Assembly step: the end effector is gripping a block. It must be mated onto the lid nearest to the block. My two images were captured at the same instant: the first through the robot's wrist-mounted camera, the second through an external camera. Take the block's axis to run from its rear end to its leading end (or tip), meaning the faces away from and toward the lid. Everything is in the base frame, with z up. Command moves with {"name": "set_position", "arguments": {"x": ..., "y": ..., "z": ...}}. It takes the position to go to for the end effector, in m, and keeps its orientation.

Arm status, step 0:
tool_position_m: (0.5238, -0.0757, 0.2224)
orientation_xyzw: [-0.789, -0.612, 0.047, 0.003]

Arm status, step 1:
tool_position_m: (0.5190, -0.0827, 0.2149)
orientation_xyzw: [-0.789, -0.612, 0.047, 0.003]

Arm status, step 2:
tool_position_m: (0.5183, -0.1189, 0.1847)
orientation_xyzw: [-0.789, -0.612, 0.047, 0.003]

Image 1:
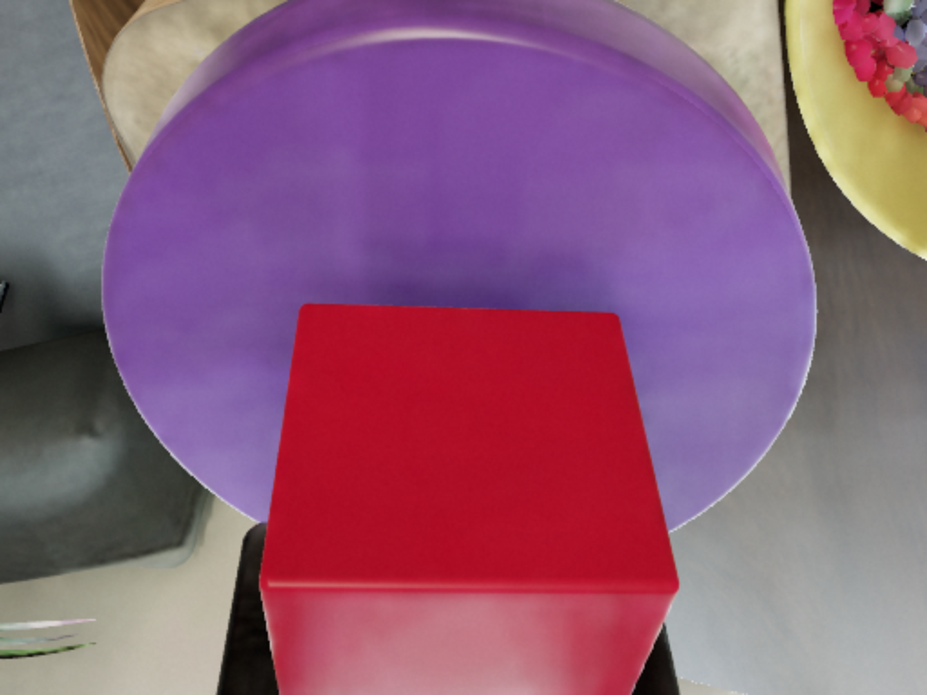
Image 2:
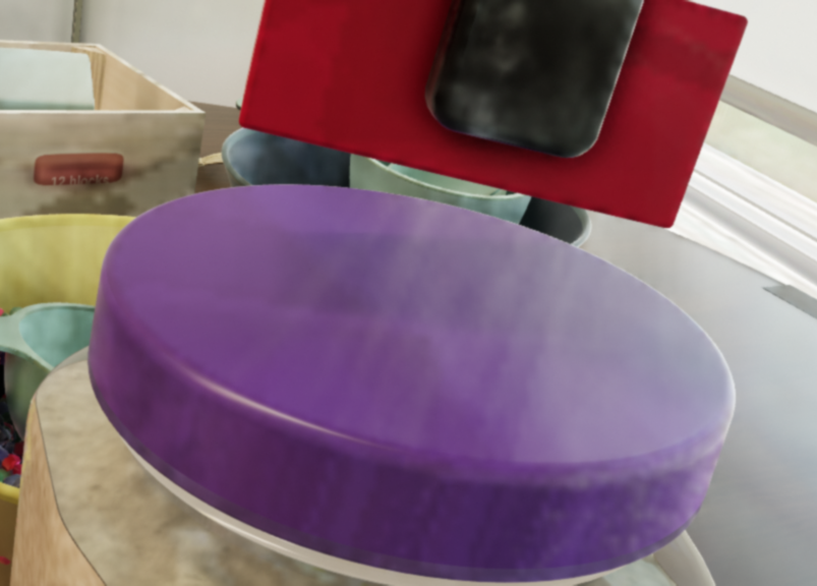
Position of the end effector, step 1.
(0.5190, -0.0827, 0.2149)
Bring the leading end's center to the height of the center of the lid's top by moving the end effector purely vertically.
{"name": "set_position", "arguments": {"x": 0.5183, "y": -0.1189, "z": 0.1630}}
